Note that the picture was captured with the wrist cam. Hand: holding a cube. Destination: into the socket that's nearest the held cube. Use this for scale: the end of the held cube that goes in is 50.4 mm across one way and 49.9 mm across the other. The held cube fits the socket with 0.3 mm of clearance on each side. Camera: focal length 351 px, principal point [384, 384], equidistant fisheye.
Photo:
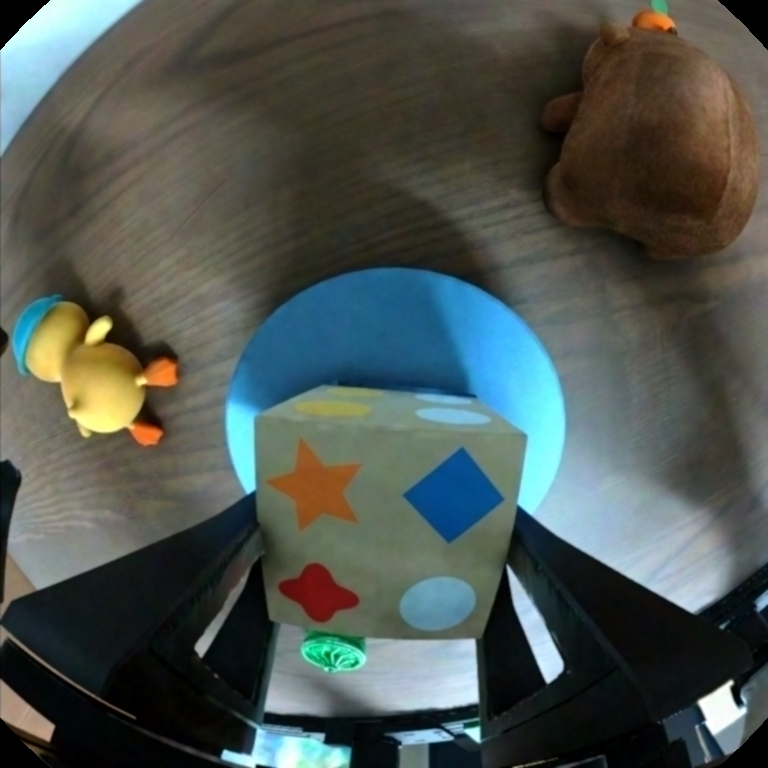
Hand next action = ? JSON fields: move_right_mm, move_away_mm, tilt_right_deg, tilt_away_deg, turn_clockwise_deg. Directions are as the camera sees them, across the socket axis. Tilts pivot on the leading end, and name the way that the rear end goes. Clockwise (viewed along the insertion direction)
{"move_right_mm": 0.1, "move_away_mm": 0.6, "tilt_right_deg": 0, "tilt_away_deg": 12, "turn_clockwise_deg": 1}

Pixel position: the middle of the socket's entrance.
[392, 456]

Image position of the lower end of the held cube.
[391, 465]

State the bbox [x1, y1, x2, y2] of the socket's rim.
[319, 376, 480, 519]

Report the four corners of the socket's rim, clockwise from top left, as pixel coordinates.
[321, 376], [480, 394], [451, 519], [319, 505]

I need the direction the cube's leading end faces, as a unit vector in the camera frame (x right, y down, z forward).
[0.05, -0.11, 0.99]

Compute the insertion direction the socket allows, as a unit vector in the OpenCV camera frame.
[0.06, -0.31, 0.95]

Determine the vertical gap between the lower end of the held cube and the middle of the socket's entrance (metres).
0.007

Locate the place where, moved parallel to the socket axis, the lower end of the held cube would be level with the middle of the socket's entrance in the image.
[392, 455]

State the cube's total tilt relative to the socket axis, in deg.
12
